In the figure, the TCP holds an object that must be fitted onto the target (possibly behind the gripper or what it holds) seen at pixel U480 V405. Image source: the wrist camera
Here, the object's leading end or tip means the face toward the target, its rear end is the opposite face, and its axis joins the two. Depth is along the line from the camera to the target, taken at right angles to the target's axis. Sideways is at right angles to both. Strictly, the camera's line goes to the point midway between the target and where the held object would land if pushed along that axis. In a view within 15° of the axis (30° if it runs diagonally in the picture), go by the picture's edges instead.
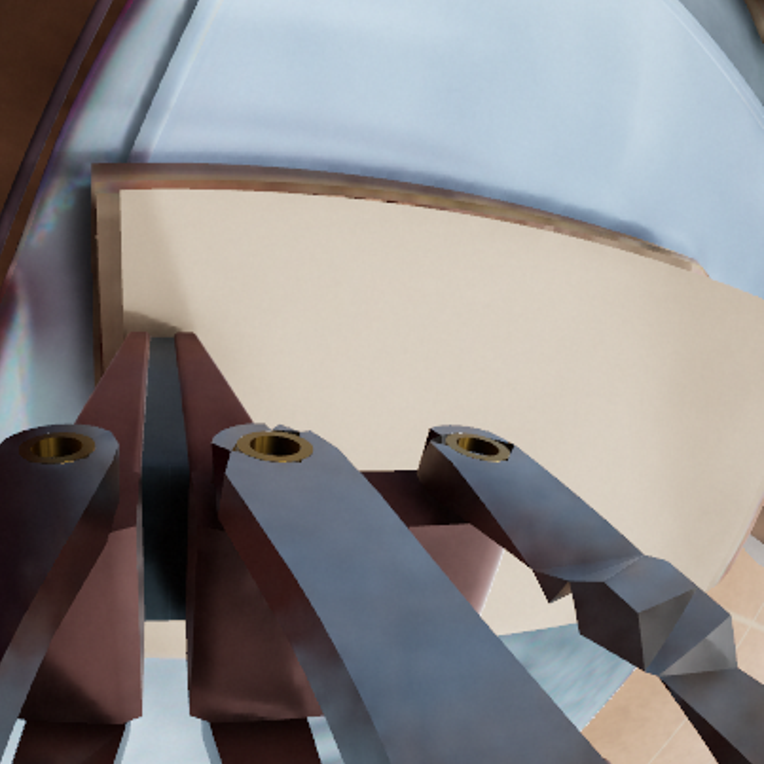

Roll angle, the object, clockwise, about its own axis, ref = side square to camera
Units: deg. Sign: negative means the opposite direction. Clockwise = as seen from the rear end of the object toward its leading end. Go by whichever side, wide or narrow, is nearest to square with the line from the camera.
-28
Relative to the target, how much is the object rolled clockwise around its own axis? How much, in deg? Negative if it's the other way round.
1
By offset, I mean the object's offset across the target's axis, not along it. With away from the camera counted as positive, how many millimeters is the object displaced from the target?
19 mm
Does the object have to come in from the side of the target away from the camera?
Yes
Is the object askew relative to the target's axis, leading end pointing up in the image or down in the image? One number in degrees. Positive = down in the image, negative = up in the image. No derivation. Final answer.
-8
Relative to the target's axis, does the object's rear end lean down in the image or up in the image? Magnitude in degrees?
Down, 8 degrees
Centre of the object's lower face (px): [591, 473]
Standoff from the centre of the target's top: 40 mm
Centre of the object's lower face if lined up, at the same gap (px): [553, 447]
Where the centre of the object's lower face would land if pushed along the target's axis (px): [518, 428]
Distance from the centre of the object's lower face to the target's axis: 19 mm
